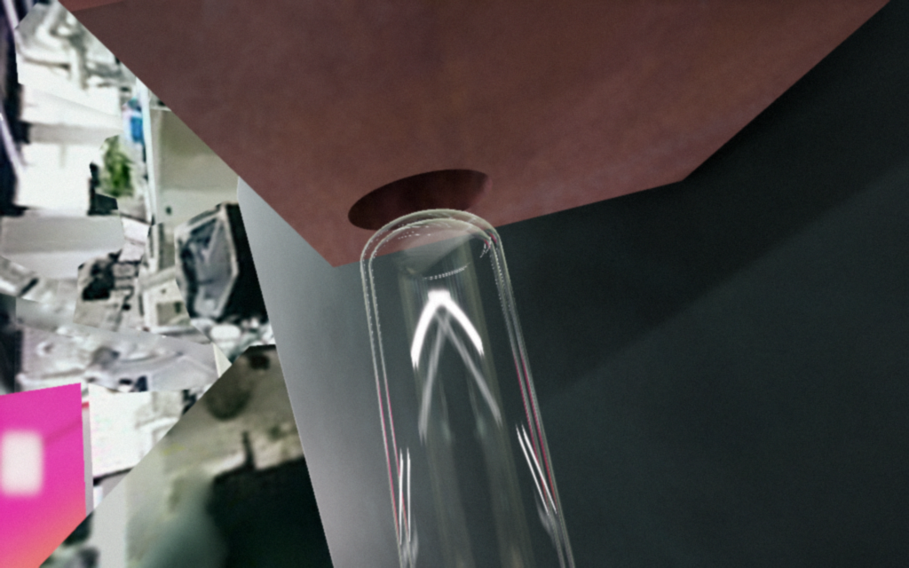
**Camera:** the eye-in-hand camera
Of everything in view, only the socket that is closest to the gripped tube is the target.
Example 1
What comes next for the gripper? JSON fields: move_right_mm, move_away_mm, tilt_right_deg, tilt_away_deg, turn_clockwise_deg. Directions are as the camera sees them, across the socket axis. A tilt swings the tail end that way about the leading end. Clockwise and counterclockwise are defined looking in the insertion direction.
{"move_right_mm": 0.1, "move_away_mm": -2.3, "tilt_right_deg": 4, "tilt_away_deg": 4, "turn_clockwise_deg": 0}
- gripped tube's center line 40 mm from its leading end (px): (478, 514)
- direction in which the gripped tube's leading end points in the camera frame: [-0.18, -0.94, 0.28]
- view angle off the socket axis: 67°
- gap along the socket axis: 1.6 mm
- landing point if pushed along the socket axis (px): (422, 209)
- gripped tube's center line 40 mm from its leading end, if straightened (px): (499, 502)
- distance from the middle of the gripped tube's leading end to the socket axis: 2.3 mm
